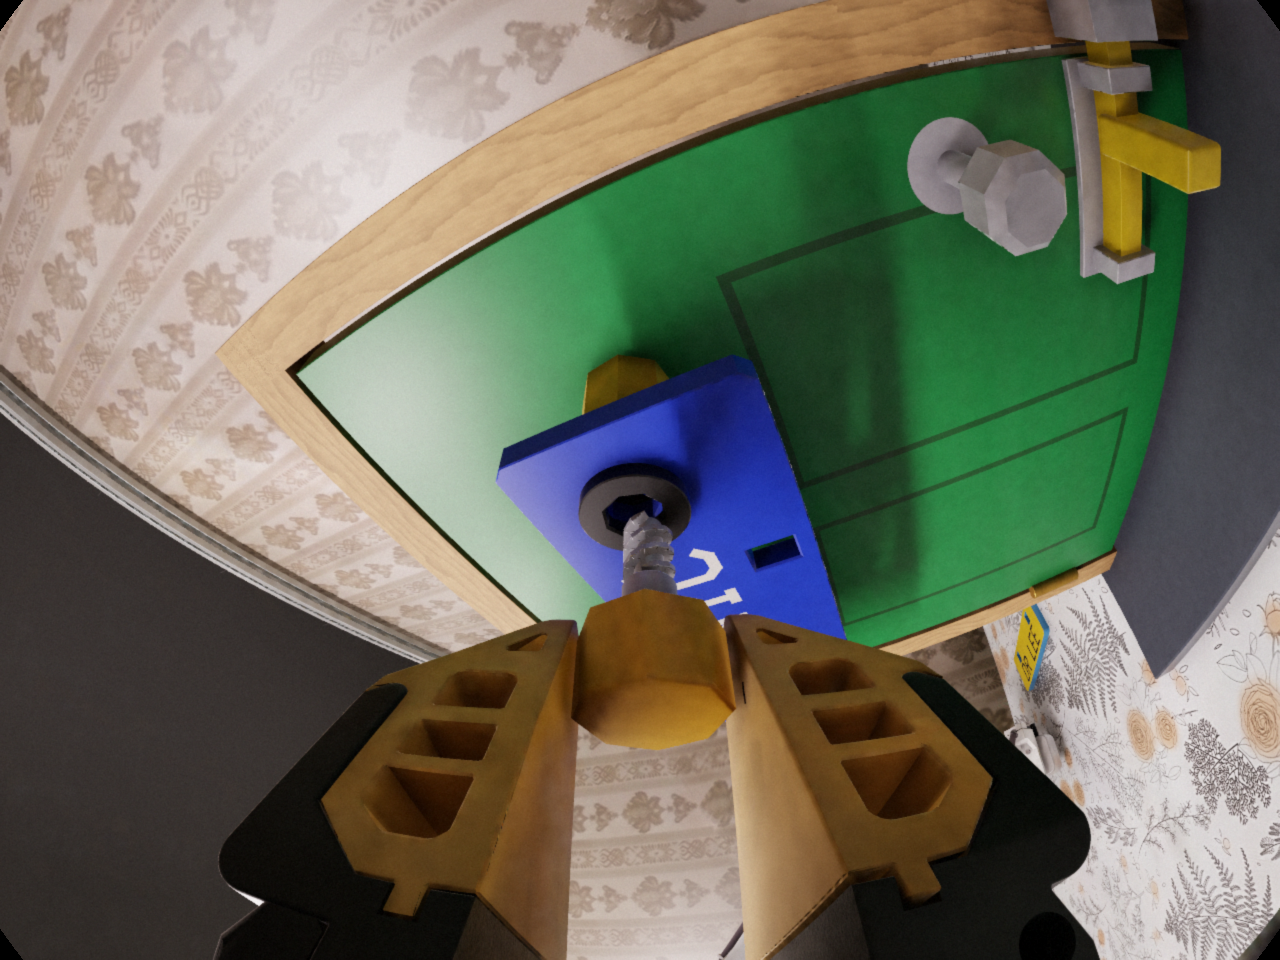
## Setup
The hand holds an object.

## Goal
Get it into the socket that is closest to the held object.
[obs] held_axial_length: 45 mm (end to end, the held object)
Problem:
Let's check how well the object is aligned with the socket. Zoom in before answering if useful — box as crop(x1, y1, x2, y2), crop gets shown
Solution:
crop(530, 390, 820, 680)
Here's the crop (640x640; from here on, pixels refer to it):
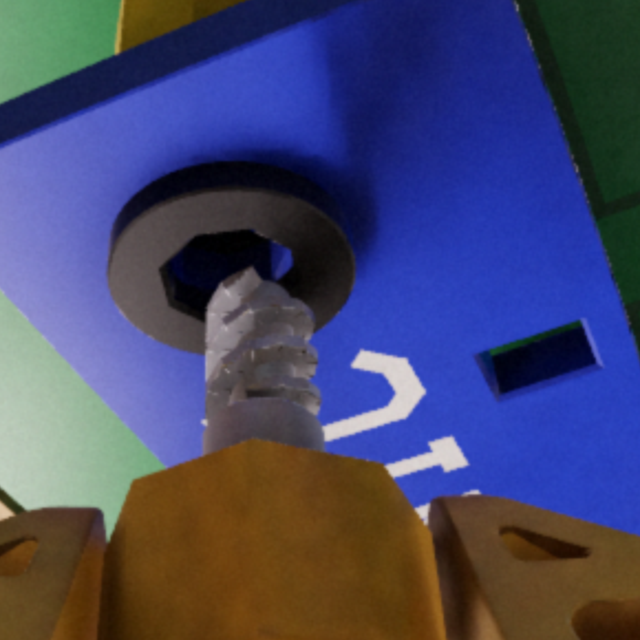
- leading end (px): (259, 301)
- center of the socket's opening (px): (231, 280)
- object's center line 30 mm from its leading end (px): (267, 558)
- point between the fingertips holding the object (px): (272, 551)
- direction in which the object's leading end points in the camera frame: [-0.01, -0.60, 0.80]
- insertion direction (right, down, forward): [-0.03, -0.69, 0.73]
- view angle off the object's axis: 42°
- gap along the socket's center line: 2 mm
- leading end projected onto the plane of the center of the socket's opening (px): (258, 289)
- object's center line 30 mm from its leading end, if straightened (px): (273, 579)
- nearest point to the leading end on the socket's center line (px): (231, 292)
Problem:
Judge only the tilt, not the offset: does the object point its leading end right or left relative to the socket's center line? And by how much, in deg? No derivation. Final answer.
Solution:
right, 1°
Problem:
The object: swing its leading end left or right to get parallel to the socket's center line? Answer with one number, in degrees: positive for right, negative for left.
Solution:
-1
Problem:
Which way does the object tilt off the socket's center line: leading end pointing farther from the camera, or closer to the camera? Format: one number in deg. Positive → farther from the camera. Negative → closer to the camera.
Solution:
6
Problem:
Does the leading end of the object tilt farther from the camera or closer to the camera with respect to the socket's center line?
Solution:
farther
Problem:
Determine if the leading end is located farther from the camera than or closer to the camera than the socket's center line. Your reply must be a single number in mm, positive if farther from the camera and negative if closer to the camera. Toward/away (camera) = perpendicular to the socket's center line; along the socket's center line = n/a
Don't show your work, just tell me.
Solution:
2
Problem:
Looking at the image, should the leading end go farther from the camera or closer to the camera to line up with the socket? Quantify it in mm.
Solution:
closer, 2 mm
